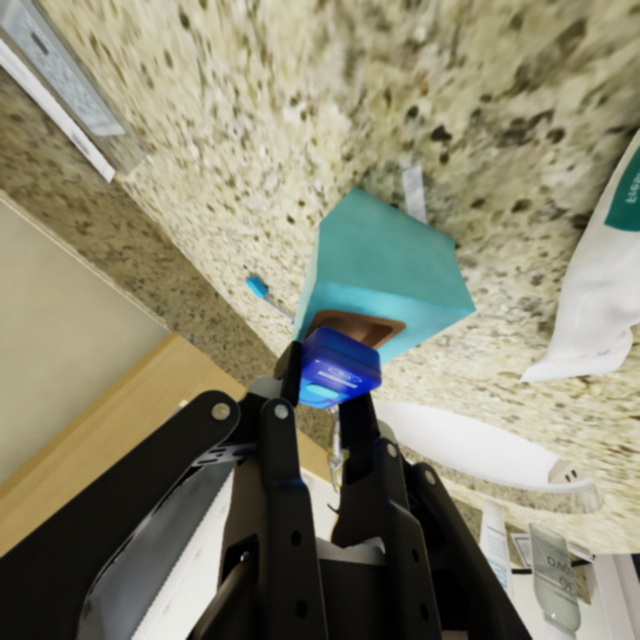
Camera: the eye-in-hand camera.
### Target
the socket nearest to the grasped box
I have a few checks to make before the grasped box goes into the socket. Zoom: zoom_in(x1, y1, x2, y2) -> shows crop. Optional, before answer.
zoom_in(200, 230, 420, 450)
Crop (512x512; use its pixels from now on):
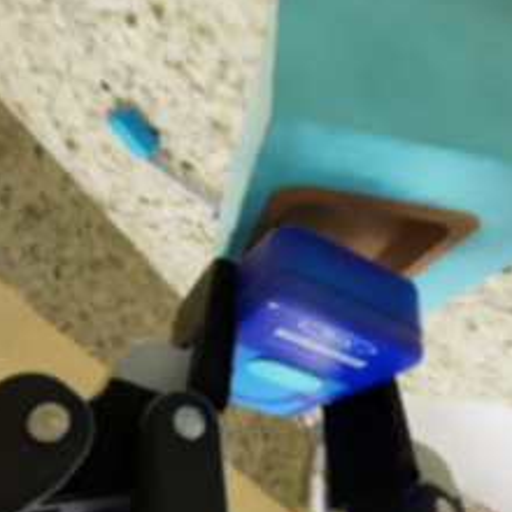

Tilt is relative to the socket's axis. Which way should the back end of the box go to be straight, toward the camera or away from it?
Away from the camera, by 12°.

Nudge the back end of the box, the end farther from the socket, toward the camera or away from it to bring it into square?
Away from it

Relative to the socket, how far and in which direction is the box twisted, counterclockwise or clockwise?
It's twisted 17° clockwise.

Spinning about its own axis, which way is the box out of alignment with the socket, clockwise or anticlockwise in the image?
It's out clockwise.

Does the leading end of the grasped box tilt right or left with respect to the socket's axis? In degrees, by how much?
right, 4°

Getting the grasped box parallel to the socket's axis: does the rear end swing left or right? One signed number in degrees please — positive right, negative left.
4

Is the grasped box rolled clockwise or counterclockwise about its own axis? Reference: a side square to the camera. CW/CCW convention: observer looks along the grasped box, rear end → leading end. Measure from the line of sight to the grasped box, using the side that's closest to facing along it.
clockwise

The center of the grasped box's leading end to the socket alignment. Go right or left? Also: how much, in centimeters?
right, 1.07 cm

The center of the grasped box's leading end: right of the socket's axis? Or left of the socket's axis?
left
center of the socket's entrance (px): (333, 263)
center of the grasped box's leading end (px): (291, 301)
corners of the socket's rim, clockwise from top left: (287, 198), (461, 226), (361, 305), (241, 290)
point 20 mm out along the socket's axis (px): (334, 339)
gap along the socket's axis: 1.09 cm
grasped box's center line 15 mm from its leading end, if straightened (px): (289, 362)
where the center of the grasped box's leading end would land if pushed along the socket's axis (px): (292, 262)
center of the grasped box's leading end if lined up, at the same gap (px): (333, 303)
